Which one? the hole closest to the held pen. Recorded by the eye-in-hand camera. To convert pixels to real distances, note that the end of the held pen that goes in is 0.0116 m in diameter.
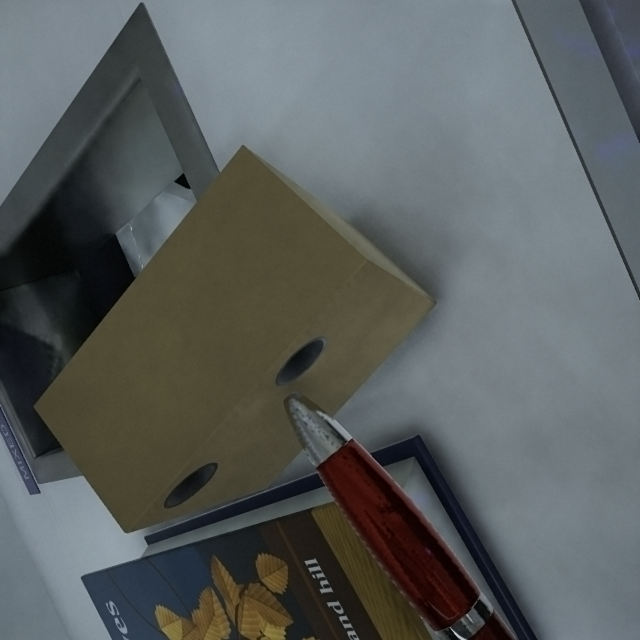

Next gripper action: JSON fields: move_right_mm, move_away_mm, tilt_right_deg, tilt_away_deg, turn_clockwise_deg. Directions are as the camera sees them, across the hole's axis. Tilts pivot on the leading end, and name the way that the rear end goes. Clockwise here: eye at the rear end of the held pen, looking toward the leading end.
{"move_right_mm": 6.9, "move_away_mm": 0.0, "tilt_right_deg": 5, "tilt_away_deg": -9, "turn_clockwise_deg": 0}

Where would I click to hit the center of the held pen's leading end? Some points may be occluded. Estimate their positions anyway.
(289, 396)

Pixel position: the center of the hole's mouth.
(301, 361)

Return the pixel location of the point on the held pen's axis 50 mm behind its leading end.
(446, 596)

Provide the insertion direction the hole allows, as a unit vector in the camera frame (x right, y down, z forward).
[-0.66, -0.67, 0.34]

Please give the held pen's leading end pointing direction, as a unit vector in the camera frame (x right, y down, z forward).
[-0.62, -0.76, 0.19]

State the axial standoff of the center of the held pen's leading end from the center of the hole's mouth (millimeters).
3.7 mm

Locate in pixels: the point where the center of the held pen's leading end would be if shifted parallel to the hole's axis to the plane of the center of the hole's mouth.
(278, 383)
